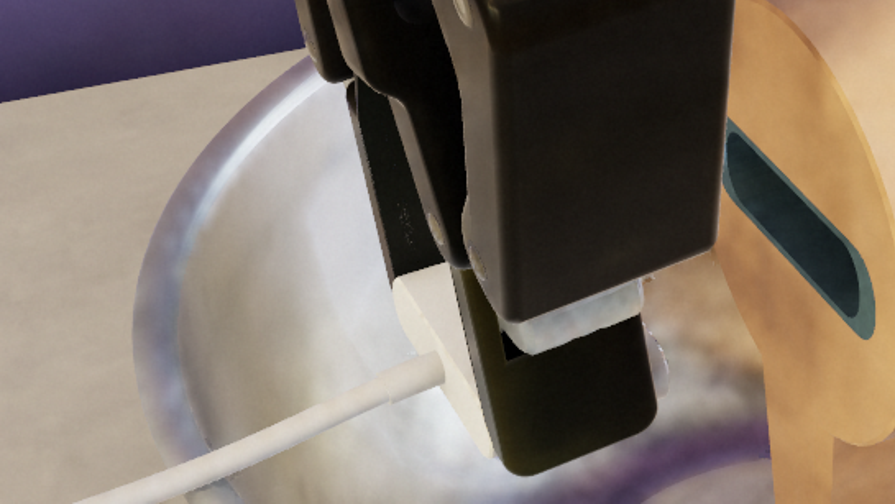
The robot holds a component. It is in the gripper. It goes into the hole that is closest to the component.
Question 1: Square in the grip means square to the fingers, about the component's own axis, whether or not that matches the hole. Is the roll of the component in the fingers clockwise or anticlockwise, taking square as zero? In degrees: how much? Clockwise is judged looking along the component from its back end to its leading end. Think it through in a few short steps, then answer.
Across its leading end, its midline runs from (617, 280) to (619, 331)
Square in the fingers, that would run from (617, 279) to (619, 332)
So it's rolled about 1° clockwise
Answer: Clockwise, 1 deg
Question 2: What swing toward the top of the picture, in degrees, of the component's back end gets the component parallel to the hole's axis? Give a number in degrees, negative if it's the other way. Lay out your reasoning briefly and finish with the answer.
Leading end at (618, 306)
50 mm back along its center line: (277, 406)
If it were straight, that would be at (279, 415)
The difference has a component of 9.6 px toward the top of the picture
At about 7.49 px/mm, that's 9.6 / 7.49 = 1.3 mm
Its back end leans asin(1.3 / 50) = 1° that way, so its leading end points toward the bottom of the picture
Answer: -1
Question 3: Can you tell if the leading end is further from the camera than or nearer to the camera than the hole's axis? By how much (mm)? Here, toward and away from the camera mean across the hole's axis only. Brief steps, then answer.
Leading end at (618, 306), hole at (790, 222)
Gap along the axis ≈ 27.4 mm
Pushed straight in, it lands at (791, 250)
Its miss has a component of 7.9 px further from the camera
Scale that way ≈ 2.62 px/mm
Offset = 7.9 / 2.62 = 3.0 mm
Answer: Further, 3.0 mm
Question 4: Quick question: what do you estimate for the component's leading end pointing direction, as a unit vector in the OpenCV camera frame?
[0.91, -0.25, 0.33]
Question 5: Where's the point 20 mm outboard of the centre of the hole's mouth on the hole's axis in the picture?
(663, 262)
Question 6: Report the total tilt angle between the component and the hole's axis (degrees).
1 deg
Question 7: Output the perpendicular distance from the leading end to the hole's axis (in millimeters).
4.9 mm
